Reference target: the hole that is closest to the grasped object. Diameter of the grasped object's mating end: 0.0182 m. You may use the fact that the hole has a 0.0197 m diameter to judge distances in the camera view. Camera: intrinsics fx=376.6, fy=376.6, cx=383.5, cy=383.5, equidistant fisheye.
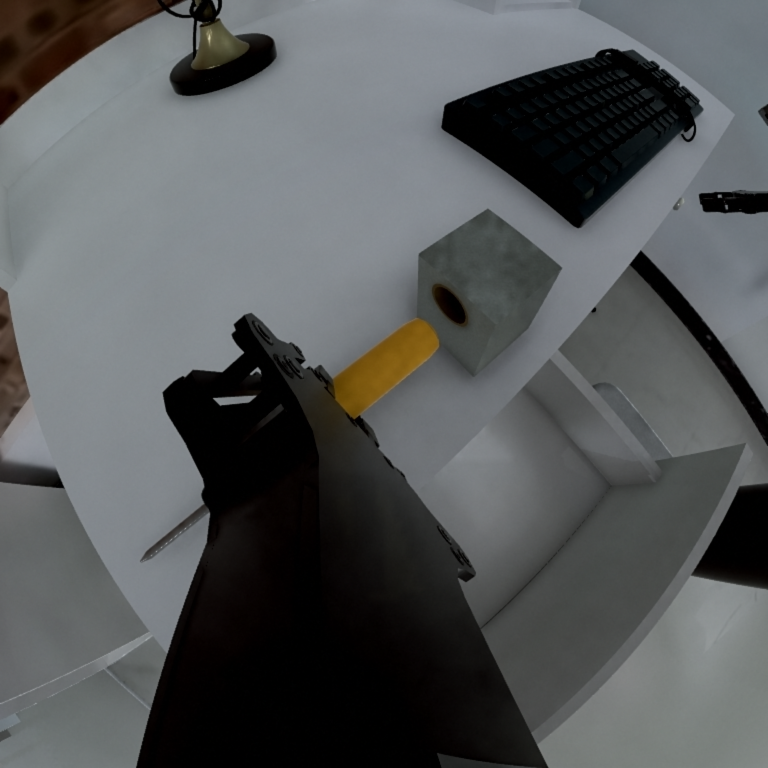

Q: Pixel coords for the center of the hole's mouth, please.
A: (449, 305)
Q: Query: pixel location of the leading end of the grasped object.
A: (430, 330)
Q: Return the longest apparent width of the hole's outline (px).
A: 44
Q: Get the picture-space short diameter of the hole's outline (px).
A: 19
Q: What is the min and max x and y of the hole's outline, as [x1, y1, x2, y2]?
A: [434, 286, 465, 323]
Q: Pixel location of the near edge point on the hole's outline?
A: (457, 299)
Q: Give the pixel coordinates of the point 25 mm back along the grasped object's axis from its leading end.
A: (385, 365)
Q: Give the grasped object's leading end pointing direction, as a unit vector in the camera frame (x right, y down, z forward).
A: [0.77, -0.61, 0.16]
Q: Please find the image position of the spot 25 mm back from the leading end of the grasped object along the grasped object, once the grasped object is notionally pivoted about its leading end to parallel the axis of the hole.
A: (385, 365)
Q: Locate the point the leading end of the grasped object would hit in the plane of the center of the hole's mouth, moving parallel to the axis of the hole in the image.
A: (454, 311)
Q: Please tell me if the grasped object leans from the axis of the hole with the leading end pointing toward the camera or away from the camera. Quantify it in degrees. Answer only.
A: 1° toward
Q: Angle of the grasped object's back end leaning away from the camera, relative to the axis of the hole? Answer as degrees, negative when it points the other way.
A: 1
